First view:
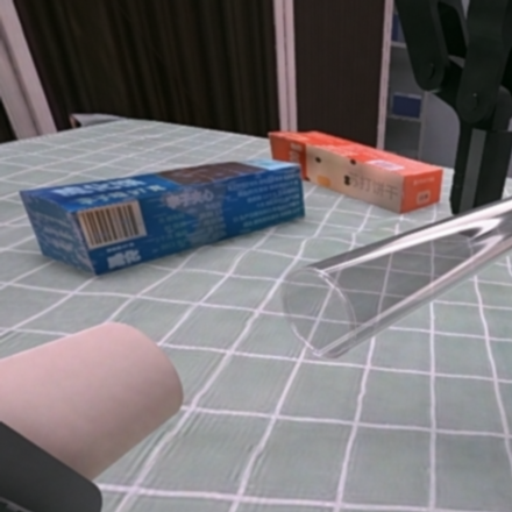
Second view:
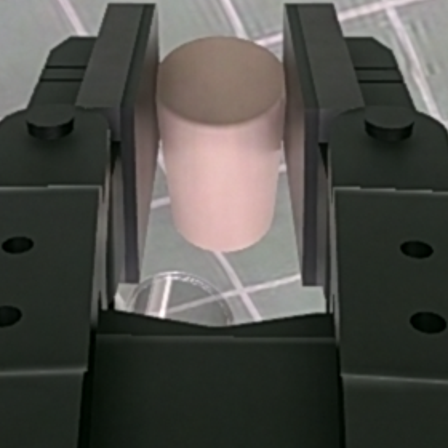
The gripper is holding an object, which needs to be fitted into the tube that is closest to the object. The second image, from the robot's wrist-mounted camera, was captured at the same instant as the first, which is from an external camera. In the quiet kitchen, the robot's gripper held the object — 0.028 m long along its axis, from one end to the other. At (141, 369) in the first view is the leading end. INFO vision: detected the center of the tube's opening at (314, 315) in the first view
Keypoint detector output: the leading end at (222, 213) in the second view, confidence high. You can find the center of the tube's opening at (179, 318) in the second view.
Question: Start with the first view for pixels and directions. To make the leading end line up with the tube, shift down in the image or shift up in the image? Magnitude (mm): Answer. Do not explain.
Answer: down, 3.4 mm
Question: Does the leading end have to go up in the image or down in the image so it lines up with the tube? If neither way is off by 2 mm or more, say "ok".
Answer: down
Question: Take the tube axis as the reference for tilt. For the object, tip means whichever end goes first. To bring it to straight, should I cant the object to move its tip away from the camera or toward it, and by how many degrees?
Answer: Tip toward the camera, 9°
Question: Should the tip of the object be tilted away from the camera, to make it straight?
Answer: No
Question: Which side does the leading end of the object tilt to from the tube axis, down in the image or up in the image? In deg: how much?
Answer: up, 7 deg
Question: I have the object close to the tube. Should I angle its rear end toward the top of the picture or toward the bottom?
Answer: Top
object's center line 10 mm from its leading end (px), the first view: (66, 411)
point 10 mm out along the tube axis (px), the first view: (273, 334)
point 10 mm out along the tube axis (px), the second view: (189, 282)
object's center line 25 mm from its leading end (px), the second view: (220, 93)
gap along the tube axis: 31.2 mm
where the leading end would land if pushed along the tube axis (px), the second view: (188, 335)
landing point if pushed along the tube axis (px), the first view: (308, 299)
